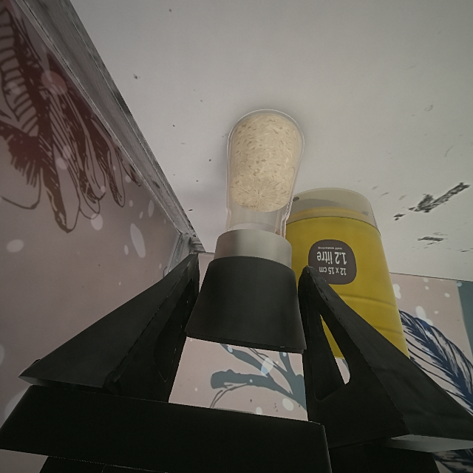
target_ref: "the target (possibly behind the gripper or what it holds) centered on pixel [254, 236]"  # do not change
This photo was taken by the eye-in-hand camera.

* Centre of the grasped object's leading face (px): (253, 246)
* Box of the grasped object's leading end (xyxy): [217, 228, 291, 259]
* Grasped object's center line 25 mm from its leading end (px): (249, 285)
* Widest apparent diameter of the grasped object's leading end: 75 px
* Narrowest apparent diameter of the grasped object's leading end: 29 px
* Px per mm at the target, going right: 1.5
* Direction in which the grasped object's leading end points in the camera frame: [0.13, -0.90, 0.42]
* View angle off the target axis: 64°
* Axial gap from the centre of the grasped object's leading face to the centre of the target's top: 8 mm
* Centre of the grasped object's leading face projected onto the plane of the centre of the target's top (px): (254, 235)
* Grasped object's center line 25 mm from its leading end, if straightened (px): (248, 285)

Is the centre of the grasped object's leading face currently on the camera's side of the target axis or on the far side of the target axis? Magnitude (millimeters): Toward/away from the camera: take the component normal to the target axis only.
2 mm to the camera's side

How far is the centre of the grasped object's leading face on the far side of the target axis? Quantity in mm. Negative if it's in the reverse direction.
-2

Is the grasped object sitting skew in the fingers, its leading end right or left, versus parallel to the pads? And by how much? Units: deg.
1° right
